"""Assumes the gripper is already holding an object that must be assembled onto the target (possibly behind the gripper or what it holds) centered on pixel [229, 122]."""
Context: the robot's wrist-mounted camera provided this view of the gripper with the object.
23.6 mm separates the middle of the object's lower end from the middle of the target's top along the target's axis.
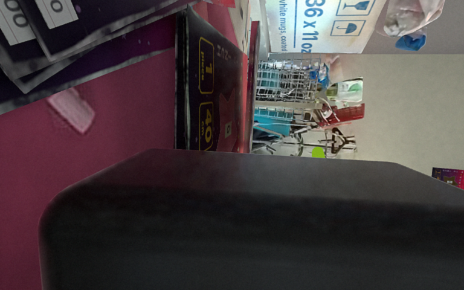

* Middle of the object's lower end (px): (245, 119)
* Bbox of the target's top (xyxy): [192, 5, 248, 251]
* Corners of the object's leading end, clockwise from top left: (250, 21), (256, 20), (237, 289), (243, 145)
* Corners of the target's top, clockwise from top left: (192, 5), (248, 56), (243, 166), (193, 251)
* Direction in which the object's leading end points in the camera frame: [-1.00, -0.06, 0.04]
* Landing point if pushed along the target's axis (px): (222, 118)
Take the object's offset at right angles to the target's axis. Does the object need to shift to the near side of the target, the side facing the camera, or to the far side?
far
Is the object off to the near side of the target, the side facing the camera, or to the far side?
near
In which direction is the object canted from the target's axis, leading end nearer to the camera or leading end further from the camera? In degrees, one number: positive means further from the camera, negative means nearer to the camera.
-10
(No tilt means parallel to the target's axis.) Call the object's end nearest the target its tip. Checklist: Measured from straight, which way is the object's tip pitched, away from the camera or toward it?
The tip is pitched 10° toward the camera.
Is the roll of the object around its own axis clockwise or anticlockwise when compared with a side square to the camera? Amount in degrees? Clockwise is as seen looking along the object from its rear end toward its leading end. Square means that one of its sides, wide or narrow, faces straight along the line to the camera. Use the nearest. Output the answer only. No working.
Anticlockwise, 21°
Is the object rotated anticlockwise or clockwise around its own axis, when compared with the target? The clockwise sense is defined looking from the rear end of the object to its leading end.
Anticlockwise
